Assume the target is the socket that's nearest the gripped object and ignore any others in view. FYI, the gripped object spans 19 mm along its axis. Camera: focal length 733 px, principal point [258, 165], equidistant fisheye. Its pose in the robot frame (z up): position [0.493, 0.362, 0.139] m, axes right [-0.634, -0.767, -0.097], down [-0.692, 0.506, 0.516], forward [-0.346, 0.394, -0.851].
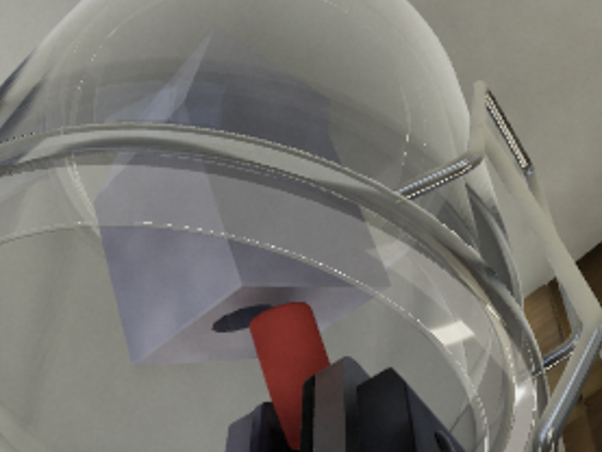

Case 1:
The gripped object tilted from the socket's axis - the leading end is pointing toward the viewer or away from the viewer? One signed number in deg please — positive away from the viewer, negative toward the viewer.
0

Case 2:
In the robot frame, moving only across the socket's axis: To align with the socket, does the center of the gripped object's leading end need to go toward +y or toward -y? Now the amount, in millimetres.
+y, 7.0 mm

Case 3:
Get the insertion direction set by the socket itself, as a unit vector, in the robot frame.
[0.59, 0.00, -0.81]

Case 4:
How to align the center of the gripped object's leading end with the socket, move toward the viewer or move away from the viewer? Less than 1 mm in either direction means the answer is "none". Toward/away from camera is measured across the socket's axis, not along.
Away

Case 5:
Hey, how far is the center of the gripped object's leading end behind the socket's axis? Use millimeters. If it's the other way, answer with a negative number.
-5.1

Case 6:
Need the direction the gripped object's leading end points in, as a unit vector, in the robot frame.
[0.60, 0.00, -0.80]

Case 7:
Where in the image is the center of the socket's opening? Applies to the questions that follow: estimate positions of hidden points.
[243, 319]

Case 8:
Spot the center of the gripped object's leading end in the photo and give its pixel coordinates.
[278, 313]

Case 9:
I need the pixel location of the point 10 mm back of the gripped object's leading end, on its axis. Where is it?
[300, 378]

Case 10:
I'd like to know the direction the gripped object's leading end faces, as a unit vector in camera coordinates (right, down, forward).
[-0.30, -0.83, 0.48]

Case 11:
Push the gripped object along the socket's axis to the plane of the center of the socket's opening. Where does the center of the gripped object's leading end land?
[273, 297]

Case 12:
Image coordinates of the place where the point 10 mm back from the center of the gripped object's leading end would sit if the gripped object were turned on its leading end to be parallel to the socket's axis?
[301, 378]
